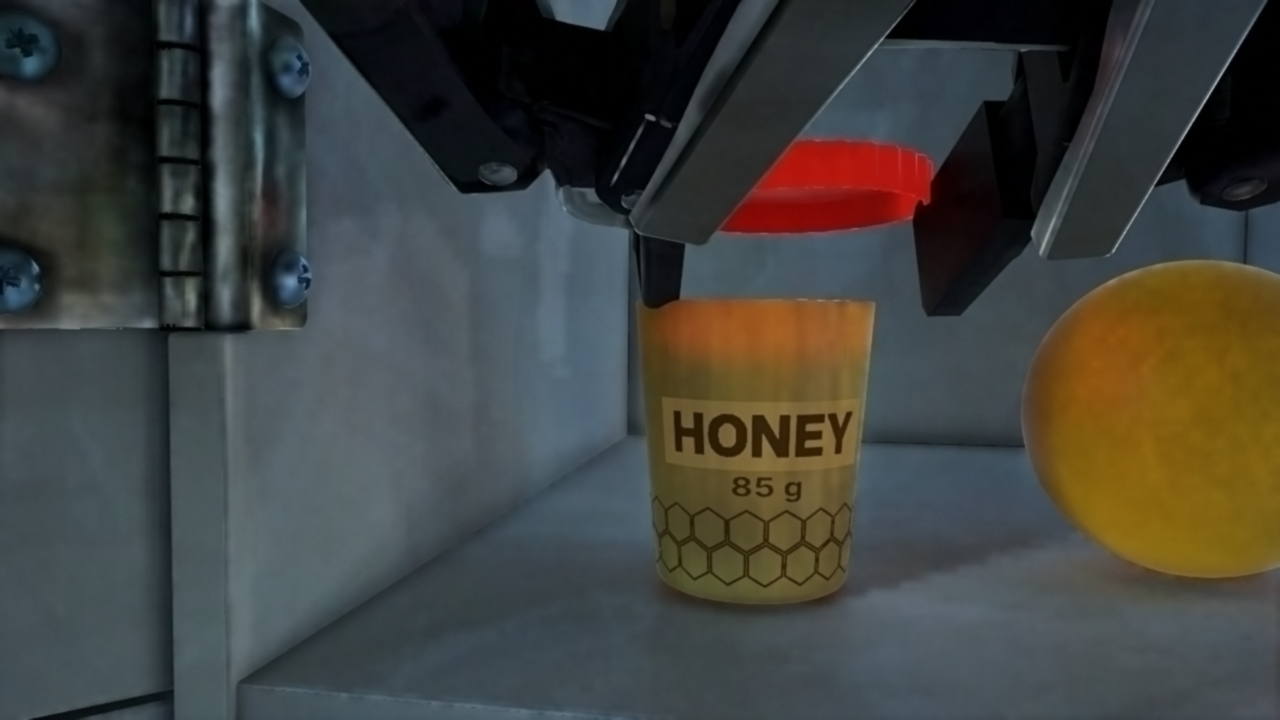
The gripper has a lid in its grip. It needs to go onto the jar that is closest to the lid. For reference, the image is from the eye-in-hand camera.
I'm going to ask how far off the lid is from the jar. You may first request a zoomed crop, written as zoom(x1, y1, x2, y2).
zoom(520, 0, 1100, 580)
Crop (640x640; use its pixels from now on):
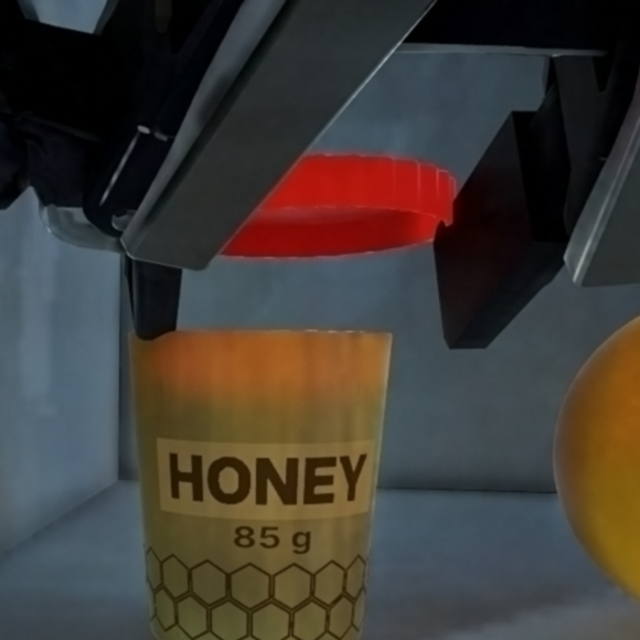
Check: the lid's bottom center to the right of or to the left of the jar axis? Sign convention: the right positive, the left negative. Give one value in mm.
+7.4
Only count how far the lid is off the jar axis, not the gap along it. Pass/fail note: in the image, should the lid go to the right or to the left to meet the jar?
To the left
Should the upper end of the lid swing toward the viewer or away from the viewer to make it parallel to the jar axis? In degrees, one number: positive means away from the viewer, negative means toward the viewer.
-4
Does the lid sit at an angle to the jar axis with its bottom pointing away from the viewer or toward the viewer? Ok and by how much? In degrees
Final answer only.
Toward, 4 deg
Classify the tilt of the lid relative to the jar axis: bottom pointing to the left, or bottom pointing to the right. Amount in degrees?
Right, 1 deg
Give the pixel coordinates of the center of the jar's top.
(258, 332)
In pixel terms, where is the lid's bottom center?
(302, 236)
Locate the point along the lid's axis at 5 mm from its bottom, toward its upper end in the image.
(302, 206)
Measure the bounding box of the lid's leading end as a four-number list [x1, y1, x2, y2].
[156, 205, 455, 258]
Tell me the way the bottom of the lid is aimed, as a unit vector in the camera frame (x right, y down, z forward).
[0.01, 1.00, -0.02]
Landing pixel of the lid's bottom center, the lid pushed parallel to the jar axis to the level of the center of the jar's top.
(301, 332)
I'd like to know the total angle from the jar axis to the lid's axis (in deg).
4 deg
